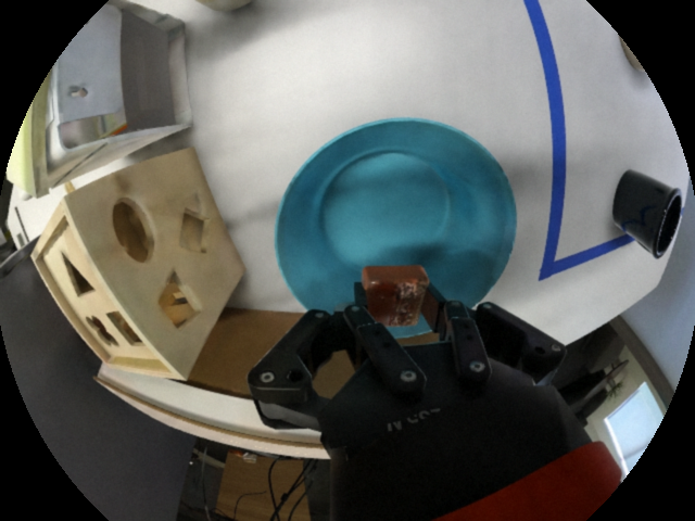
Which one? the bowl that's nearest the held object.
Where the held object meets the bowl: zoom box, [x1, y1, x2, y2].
[190, 130, 580, 520]
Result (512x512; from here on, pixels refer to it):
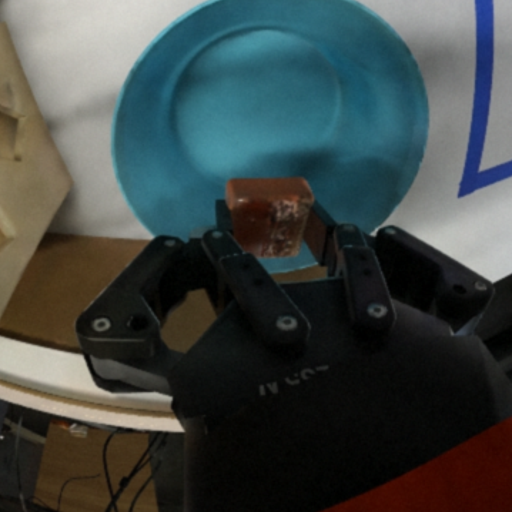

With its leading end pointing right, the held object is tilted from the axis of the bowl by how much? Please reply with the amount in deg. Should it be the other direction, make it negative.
-1

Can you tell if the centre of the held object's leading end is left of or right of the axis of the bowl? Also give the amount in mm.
left, 17.5 mm

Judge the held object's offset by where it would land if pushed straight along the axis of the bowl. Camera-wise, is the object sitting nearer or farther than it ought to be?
farther

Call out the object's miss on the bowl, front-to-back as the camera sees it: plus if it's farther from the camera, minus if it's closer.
+25.1 mm

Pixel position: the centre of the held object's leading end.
(262, 211)

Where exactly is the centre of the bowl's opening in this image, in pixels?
(282, 162)

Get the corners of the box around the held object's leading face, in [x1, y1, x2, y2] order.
[220, 175, 307, 242]

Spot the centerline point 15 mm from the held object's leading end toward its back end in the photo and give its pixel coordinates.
(266, 229)

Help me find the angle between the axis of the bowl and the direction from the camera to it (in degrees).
33 degrees

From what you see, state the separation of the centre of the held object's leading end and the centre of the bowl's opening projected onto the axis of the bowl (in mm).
3.1 mm

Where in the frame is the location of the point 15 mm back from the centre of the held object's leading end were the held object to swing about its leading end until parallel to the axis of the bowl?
(265, 229)

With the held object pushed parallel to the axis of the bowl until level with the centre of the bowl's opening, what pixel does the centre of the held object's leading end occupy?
(261, 207)
